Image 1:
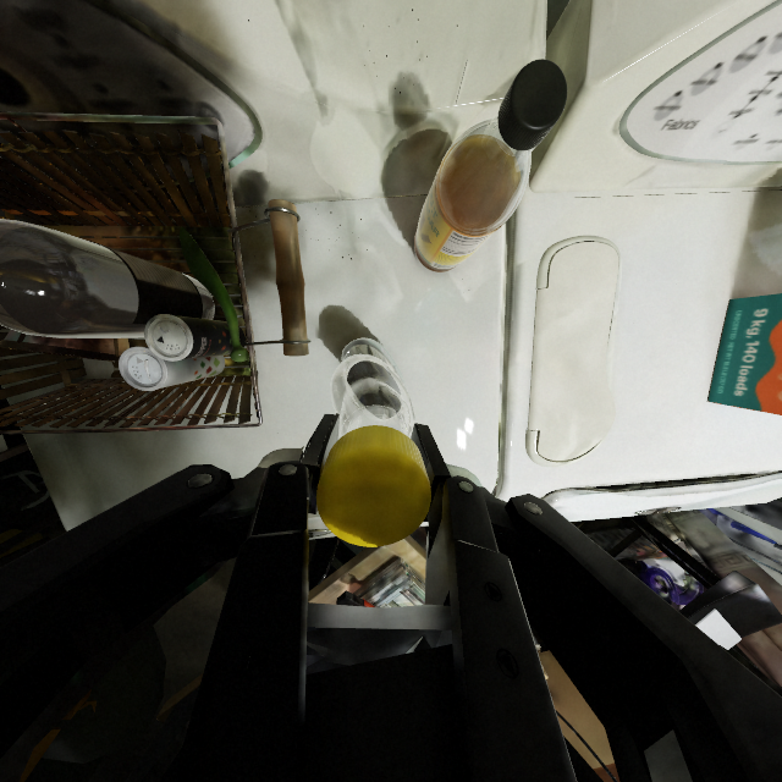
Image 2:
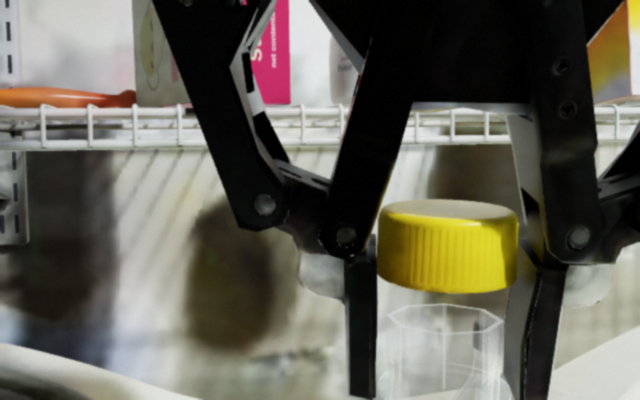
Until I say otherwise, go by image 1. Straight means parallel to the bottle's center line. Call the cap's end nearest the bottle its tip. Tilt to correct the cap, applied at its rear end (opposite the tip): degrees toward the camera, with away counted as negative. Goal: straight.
4°
